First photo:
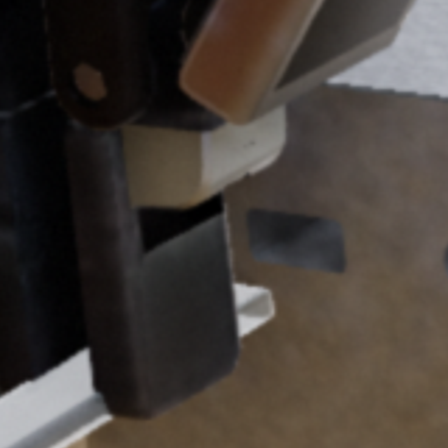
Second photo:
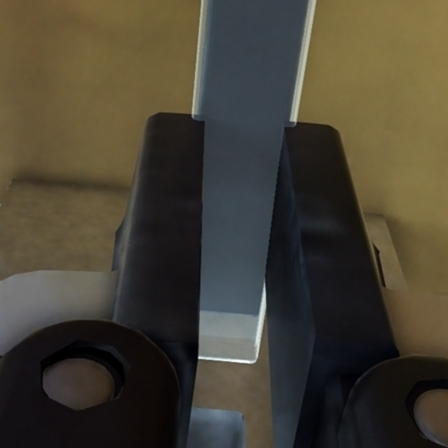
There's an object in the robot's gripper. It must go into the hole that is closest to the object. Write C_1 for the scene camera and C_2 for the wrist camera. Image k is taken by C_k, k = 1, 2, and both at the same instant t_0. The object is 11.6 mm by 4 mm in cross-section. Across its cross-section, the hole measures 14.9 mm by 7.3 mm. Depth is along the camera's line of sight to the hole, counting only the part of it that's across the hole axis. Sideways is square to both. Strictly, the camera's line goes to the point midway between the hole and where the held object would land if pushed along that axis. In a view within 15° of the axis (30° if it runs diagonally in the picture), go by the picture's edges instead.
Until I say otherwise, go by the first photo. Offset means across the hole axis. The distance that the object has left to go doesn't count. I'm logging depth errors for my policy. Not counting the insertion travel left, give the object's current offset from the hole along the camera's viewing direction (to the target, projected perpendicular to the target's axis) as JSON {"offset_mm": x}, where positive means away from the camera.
{"offset_mm": 3.6}
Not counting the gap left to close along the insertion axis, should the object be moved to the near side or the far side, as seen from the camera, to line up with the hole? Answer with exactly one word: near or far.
near
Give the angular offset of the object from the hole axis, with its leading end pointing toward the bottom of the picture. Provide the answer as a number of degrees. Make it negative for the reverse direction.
-1.1
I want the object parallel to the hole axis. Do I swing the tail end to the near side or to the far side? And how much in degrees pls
far side, 0.2°
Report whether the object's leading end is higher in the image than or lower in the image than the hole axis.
lower
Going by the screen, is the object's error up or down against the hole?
The error is down on the screen.
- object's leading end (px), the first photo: (236, 296)
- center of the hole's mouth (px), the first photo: (296, 240)
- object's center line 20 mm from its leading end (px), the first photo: (143, 354)
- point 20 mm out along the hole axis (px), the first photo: (203, 293)
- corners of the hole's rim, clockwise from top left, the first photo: (245, 207), (341, 220), (347, 274), (251, 260)
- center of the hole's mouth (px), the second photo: (192, 428)
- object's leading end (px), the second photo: (214, 351)
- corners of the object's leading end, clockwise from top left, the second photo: (173, 337), (256, 345), (257, 366), (171, 358)
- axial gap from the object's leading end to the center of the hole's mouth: 11.0 mm
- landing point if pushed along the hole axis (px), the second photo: (206, 407)
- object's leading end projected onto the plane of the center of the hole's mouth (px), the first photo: (286, 267)
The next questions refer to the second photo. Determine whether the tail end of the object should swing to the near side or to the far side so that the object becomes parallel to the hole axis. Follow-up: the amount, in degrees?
near side, 0.8°
